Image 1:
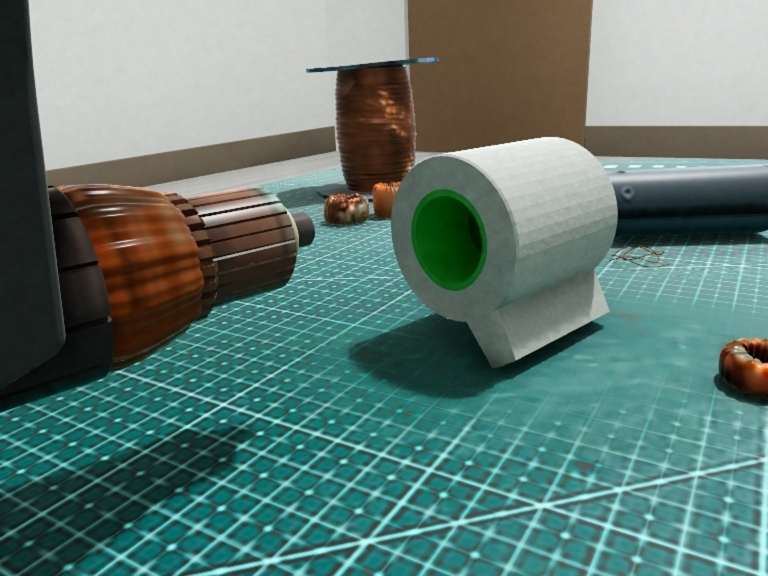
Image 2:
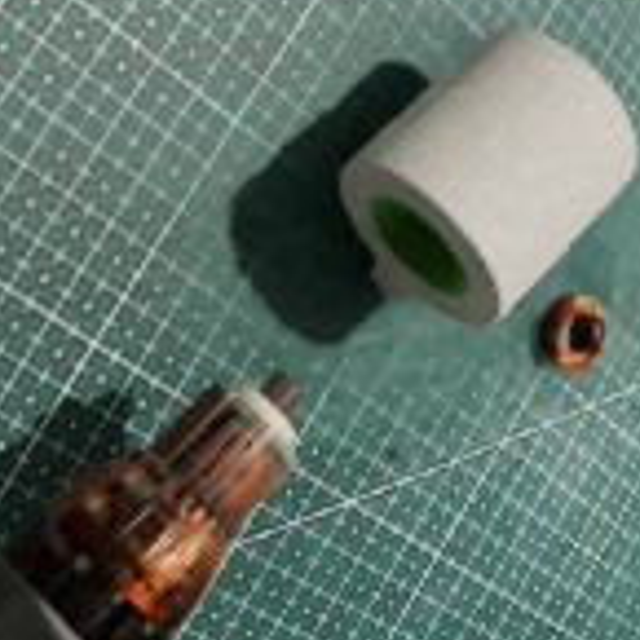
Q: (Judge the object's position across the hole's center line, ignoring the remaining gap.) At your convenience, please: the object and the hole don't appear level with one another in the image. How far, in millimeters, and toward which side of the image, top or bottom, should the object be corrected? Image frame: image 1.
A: Toward the bottom, 10.0 mm
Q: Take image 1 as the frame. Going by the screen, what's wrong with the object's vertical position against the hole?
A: It's high
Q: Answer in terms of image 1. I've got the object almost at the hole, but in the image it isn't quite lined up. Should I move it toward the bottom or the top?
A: bottom
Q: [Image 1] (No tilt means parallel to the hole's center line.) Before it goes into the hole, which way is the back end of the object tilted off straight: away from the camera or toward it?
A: The back end is tilted 2° toward the camera.
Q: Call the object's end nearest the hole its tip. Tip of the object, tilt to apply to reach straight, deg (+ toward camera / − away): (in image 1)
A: 2°
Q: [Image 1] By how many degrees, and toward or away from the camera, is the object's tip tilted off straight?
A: 2 degrees, away from the camera.
